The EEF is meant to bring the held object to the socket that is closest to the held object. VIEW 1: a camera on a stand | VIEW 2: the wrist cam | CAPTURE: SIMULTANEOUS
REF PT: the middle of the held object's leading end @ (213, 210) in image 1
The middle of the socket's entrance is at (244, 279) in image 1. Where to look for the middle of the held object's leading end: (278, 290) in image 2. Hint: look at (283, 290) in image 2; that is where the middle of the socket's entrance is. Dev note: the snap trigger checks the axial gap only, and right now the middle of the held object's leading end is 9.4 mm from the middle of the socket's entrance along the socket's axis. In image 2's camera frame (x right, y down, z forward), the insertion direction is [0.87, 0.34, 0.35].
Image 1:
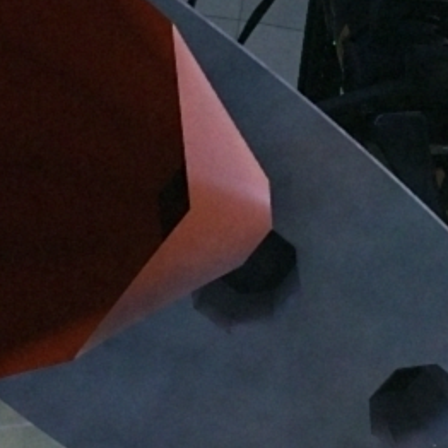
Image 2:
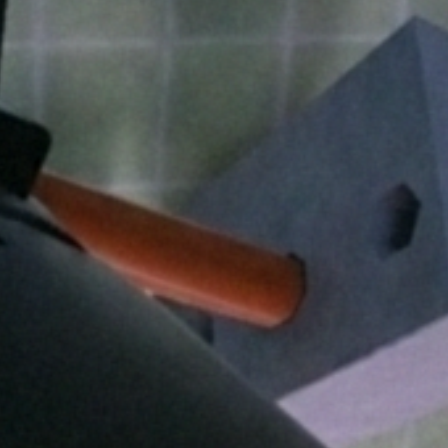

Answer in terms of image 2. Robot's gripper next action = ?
Swing the held object's back end 9° farther from the camera, pivoting on its leading end. Move the held object 12.6 mm farther from the camera. Then guide it straight in.

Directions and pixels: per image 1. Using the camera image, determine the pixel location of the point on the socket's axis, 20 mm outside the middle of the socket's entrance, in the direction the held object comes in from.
(233, 316)

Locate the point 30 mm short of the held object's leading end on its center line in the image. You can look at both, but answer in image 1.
(146, 193)

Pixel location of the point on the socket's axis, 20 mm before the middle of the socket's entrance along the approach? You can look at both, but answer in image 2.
(216, 268)

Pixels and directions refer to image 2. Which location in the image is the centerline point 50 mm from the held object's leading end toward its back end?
(103, 234)

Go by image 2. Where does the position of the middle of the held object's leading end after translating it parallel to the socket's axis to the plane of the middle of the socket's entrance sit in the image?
(309, 300)

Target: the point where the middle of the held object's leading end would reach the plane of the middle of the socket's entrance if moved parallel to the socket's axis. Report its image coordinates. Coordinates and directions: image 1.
(221, 205)

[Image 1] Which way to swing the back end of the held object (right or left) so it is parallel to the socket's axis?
right
